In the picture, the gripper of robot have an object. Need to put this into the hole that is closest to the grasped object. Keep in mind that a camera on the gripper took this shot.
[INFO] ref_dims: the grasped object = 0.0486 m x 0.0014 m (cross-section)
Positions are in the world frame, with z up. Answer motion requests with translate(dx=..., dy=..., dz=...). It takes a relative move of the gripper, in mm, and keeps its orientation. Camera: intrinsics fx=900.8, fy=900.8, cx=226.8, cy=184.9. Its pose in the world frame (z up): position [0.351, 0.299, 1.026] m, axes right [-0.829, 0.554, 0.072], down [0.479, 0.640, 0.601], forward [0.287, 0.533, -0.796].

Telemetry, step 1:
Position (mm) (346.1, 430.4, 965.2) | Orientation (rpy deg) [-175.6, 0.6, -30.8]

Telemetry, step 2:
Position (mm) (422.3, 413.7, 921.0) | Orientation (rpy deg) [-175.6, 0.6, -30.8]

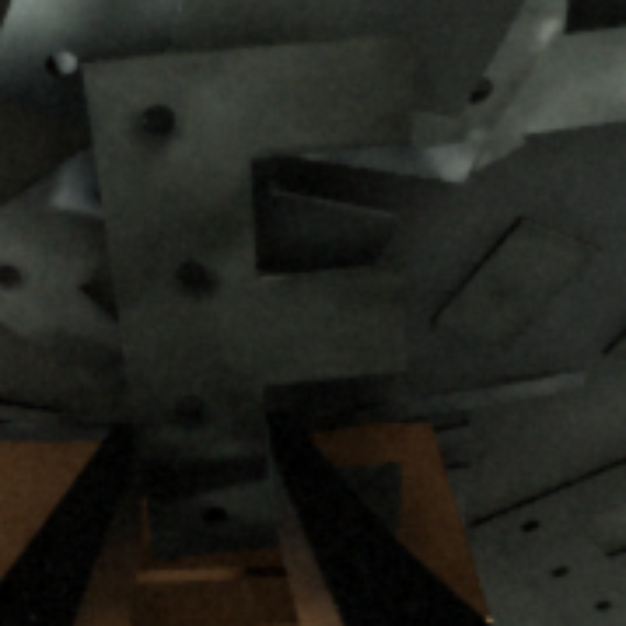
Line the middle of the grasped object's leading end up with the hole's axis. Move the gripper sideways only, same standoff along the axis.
translate(dx=2.6, dy=-1.9, dz=2.0)
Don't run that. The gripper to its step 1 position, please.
translate(dx=-76.2, dy=16.7, dz=44.2)
